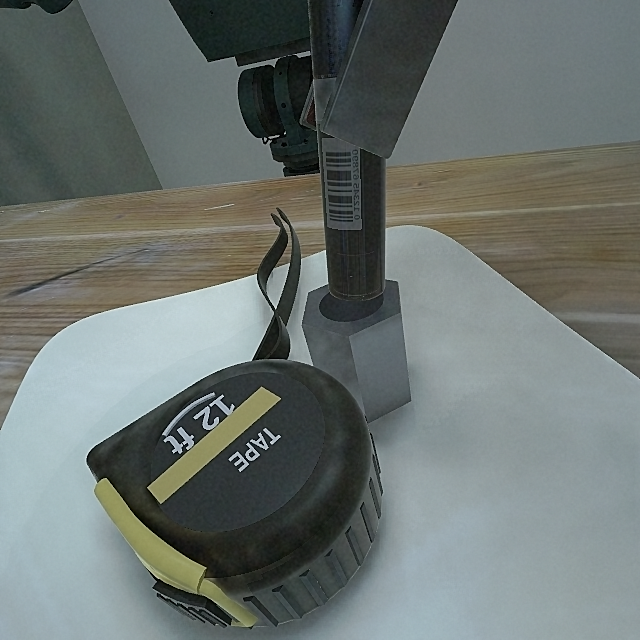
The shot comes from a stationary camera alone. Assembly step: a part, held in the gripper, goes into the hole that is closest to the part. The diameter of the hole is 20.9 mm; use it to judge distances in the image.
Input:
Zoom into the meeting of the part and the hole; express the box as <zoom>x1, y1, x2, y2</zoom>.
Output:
<zoom>210, 80, 480, 350</zoom>
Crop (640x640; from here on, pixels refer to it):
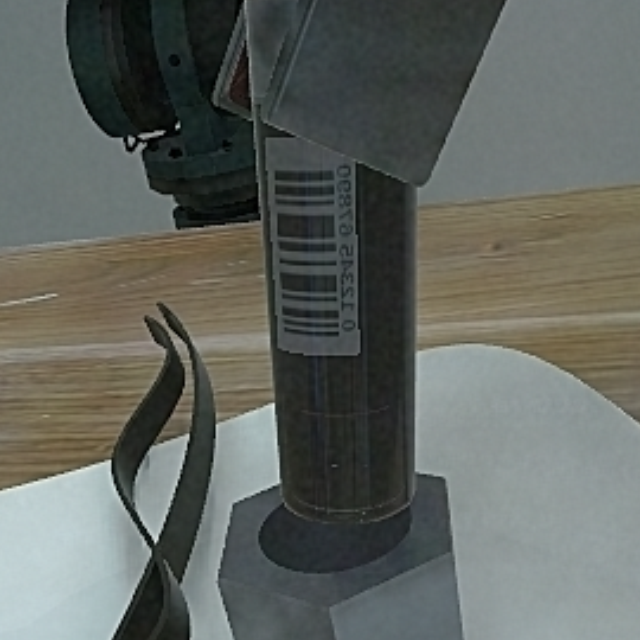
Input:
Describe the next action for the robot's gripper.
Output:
Swing the part's back end 8° left and 7° towards the camera, pivoting on its leading end. Shift the part 3 mm left and 3 mm towards the camera. Then guide it straight in.
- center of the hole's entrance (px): [334, 525]
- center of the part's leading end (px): [347, 498]
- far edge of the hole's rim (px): [327, 485]
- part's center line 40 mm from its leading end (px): [337, 188]
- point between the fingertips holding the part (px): [309, 133]
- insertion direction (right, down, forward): [0.20, 0.79, 0.58]
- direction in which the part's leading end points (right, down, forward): [0.07, 0.87, 0.48]
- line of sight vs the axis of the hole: 56°
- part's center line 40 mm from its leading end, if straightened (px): [294, 205]
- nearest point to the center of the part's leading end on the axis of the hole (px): [331, 513]
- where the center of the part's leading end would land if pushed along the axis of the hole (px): [350, 510]
